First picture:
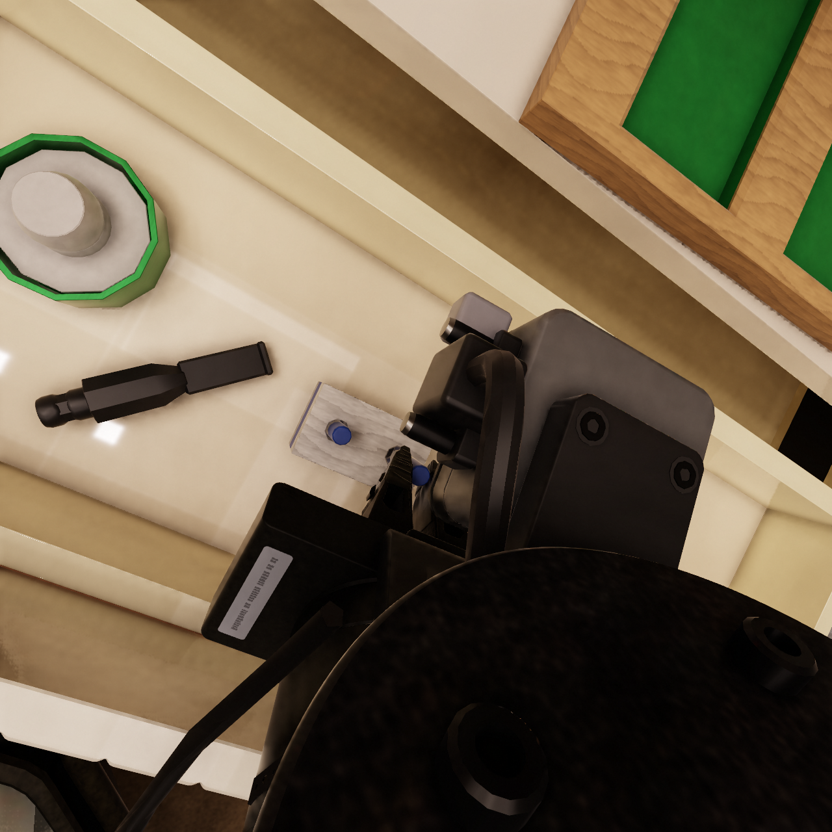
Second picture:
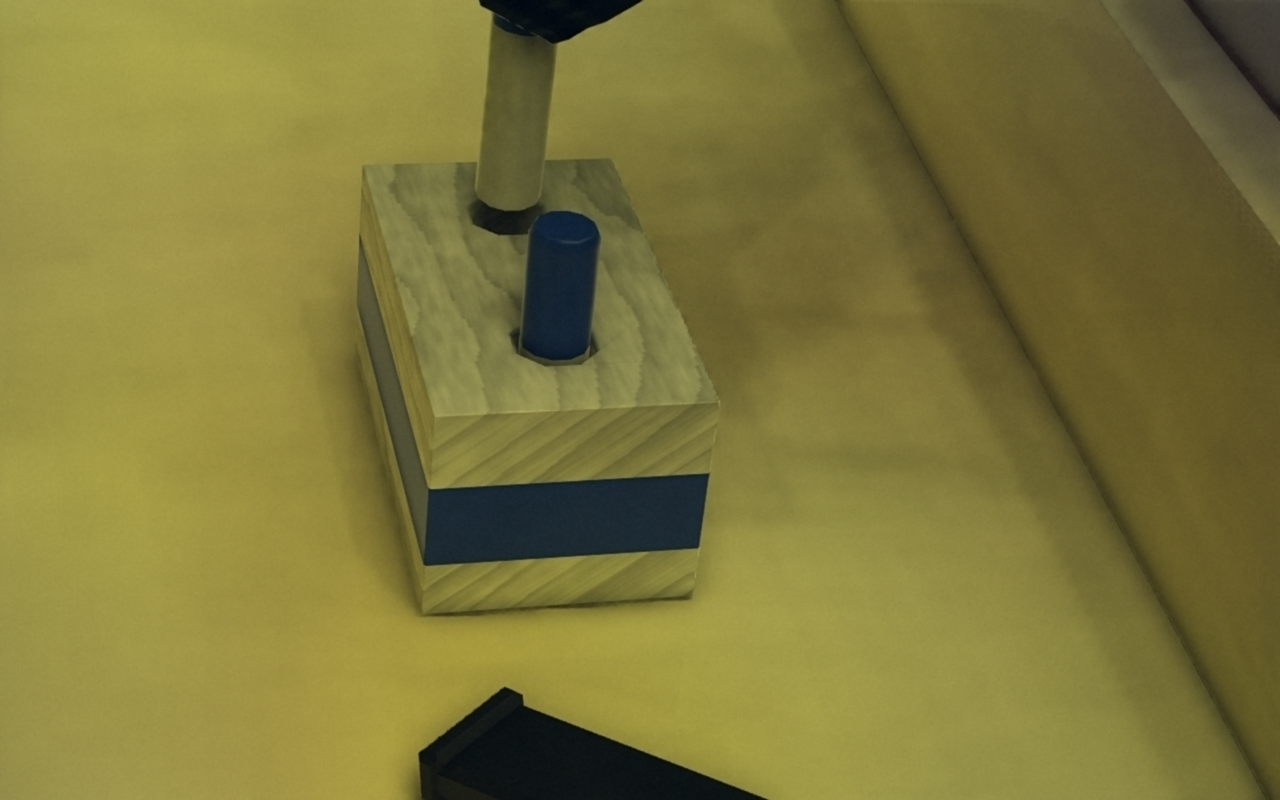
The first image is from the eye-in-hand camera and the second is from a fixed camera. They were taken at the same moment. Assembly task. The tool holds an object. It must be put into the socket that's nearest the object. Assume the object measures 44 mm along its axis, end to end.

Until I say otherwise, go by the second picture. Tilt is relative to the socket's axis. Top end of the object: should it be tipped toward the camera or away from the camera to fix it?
away
